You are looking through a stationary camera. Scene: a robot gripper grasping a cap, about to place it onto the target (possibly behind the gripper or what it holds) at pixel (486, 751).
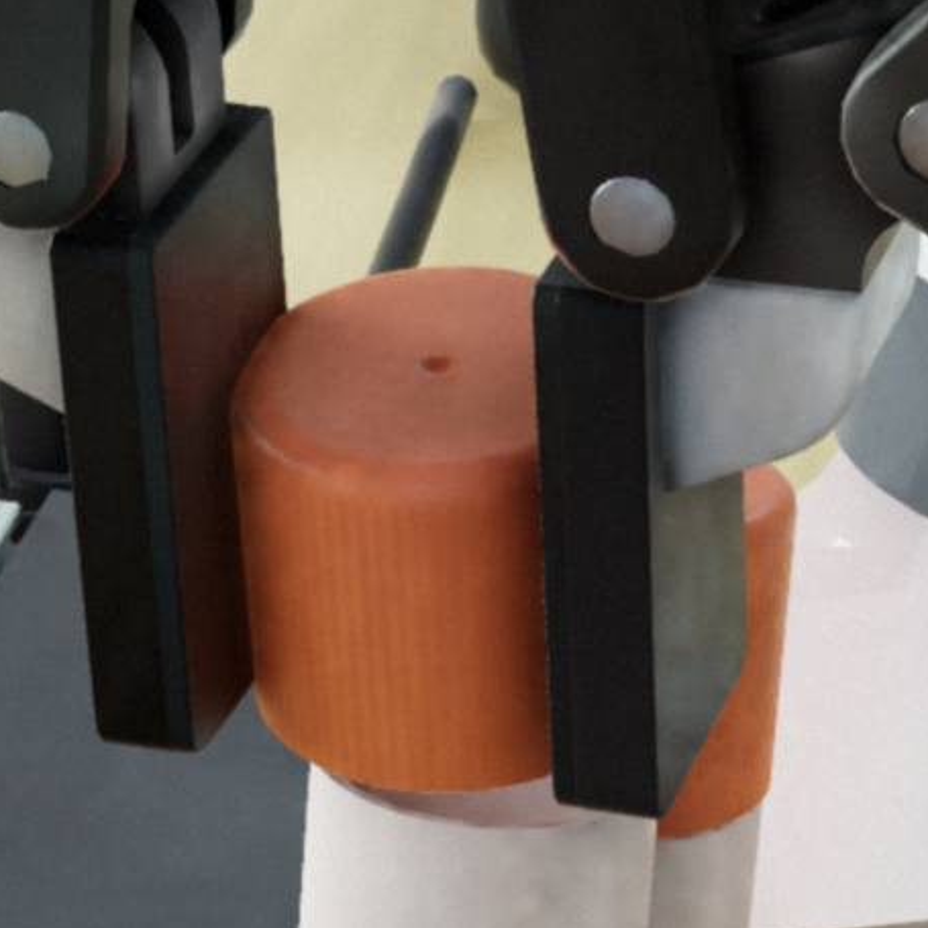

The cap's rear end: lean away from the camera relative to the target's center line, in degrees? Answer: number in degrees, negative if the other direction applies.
-12
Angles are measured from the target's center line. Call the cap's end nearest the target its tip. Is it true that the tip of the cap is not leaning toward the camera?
Yes
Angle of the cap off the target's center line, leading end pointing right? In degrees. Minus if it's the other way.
7
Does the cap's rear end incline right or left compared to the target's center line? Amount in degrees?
7° left
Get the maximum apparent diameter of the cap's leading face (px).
410
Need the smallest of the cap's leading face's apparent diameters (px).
235
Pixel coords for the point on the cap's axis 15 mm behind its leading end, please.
(445, 487)
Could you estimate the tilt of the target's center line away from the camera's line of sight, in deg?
66
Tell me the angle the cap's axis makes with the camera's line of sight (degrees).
55
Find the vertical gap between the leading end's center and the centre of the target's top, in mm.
5.7
